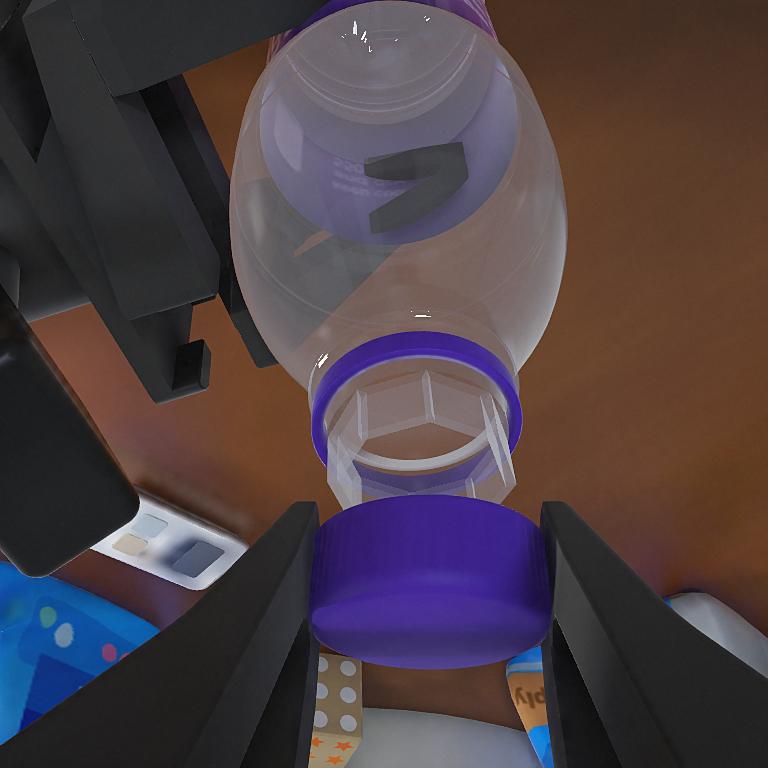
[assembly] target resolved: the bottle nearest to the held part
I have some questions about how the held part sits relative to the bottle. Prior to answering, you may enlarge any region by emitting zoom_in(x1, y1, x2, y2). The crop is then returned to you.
zoom_in(220, 340, 560, 680)
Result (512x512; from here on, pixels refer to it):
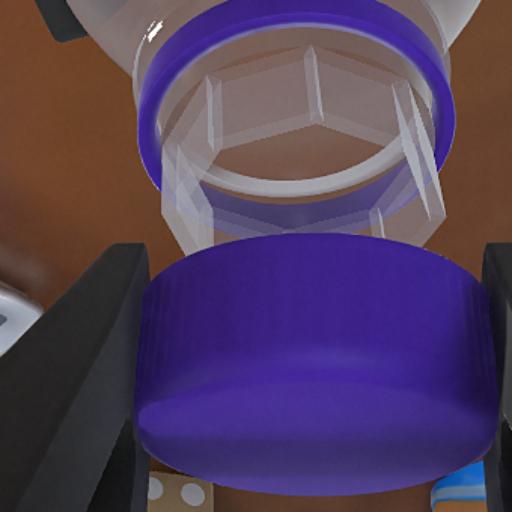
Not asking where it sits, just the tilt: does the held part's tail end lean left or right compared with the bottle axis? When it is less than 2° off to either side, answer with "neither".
left
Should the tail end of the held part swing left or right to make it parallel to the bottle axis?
right
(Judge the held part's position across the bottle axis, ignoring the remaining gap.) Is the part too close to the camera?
No.
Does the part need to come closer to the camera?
Yes.
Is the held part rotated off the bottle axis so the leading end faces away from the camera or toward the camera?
toward
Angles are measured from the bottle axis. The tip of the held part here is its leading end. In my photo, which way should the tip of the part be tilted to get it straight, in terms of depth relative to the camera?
Away from the camera
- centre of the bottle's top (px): (304, 216)
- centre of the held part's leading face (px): (314, 312)
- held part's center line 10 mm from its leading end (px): (314, 427)
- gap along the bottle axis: 6.3 mm
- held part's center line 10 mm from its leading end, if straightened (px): (323, 412)
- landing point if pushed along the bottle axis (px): (308, 255)
